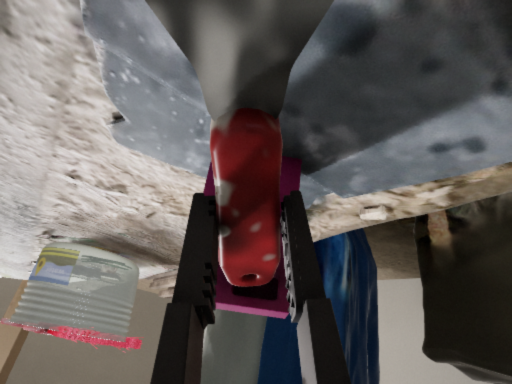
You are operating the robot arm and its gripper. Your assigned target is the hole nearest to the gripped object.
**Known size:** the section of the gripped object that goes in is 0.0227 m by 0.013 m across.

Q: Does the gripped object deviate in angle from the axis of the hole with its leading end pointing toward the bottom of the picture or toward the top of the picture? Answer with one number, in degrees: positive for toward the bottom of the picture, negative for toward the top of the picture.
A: 9.2
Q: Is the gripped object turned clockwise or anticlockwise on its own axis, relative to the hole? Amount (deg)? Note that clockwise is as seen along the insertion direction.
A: 11.0° anticlockwise
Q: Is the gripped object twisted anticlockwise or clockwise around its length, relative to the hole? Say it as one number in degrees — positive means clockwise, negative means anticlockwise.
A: -11.0
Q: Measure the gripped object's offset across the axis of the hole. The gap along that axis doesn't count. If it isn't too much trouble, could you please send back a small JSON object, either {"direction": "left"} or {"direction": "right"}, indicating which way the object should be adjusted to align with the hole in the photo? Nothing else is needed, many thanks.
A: {"direction": "right"}
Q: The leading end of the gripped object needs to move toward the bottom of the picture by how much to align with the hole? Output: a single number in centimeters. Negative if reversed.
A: 0.3
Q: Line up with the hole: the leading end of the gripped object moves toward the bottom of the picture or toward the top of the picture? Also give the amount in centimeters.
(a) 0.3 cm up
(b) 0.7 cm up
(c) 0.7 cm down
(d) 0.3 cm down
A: d
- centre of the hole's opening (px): (255, 283)
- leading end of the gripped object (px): (249, 274)
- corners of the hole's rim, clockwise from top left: (234, 266), (280, 273), (277, 301), (230, 294)
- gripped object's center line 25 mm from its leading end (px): (249, 252)
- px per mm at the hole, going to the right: 2.0
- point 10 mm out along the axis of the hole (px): (255, 279)
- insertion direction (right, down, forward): [-0.01, 0.46, 0.89]
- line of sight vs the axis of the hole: 11.5°
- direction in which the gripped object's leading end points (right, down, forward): [0.00, 0.60, 0.80]
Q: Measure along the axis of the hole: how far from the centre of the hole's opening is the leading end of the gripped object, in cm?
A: Can't tell exactly from nearly end-on: roughly 0 to 1.7 cm. A look from the side would settle it.
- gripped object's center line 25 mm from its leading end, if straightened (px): (249, 261)
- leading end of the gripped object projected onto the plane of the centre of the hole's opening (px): (249, 277)
